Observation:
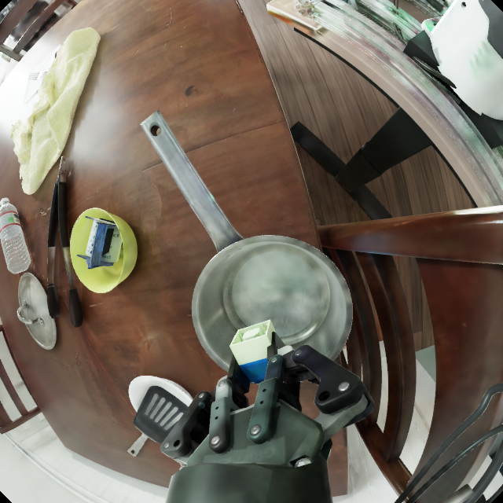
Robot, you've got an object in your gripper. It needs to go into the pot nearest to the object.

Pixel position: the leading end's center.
[262, 342]
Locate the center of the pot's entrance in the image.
[269, 319]
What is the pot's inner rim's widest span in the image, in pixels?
155 px
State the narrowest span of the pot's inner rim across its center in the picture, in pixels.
144 px
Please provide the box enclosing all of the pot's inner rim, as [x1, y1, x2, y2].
[194, 238, 349, 383]
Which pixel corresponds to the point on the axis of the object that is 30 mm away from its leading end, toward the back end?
[257, 359]
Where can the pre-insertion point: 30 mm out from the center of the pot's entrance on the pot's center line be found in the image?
[265, 333]
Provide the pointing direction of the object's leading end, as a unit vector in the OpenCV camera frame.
[0.16, -0.10, 0.98]
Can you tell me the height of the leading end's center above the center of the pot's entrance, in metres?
0.0097 m
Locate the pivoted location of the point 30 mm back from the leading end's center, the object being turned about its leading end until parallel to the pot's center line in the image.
[256, 359]
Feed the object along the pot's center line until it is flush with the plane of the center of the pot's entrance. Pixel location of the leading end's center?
[263, 338]
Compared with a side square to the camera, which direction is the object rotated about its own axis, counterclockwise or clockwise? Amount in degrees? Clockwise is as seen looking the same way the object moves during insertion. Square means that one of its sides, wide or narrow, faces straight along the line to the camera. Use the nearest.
counterclockwise, 35.2°
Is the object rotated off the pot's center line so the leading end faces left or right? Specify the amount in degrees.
left, 0.8°
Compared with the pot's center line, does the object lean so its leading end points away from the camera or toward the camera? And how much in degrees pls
0.0°
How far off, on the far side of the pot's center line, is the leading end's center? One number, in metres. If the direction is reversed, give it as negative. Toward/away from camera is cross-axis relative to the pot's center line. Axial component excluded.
+0.0203
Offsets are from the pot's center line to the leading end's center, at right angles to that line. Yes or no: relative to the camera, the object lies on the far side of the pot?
Yes
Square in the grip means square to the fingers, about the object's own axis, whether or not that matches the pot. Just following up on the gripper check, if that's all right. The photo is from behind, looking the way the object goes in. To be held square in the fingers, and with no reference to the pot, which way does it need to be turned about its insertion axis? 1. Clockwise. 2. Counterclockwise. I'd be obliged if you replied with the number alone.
2
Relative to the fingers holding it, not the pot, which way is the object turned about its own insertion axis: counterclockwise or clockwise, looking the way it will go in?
Clockwise
